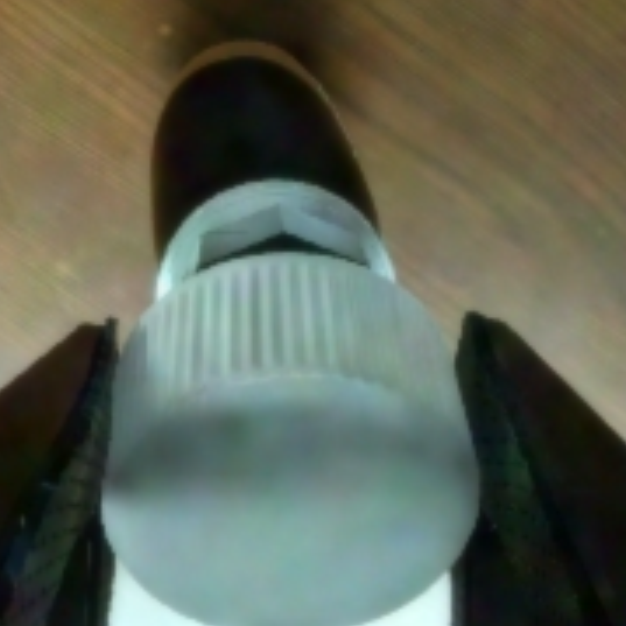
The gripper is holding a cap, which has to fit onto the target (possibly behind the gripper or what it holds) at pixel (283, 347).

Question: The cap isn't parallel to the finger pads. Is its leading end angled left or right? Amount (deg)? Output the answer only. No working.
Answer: 2° left
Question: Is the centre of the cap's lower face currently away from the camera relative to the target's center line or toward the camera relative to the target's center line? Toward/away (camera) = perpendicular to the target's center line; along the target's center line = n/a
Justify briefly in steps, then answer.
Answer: Leading end at (284,398), target at (283,347)
Gap along the axis ≈ 17.2 mm
Pushed straight on, it lands at (276,333)
Its miss has a component of 14.5 px toward the camera
Scale that way ≈ 8.82 px/mm
Offset = 14.5 / 8.82 = 1.6 mm
Answer: toward
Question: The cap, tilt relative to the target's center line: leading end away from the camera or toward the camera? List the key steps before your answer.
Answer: If it were straight, the cap would be seen about 24° from end-on
It's seen about 38° from end-on
Its back end leans 38 - 24 = 14° away from the camera, so its leading end points toward the camera
Answer: toward
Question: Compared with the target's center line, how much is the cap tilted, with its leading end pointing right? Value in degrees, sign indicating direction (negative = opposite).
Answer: +2
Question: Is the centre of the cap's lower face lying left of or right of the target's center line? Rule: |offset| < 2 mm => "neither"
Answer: neither
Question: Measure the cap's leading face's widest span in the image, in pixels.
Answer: 339
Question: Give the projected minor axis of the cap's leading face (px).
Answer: 265
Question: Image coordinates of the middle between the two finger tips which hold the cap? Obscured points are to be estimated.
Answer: (286,393)
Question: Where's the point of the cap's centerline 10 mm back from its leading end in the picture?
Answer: (289,472)
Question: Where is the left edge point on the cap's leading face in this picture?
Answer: (116,414)
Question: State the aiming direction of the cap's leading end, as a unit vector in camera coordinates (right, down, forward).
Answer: [-0.02, -0.40, 0.92]
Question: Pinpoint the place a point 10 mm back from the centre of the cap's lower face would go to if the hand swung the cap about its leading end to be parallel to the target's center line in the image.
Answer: (290,447)
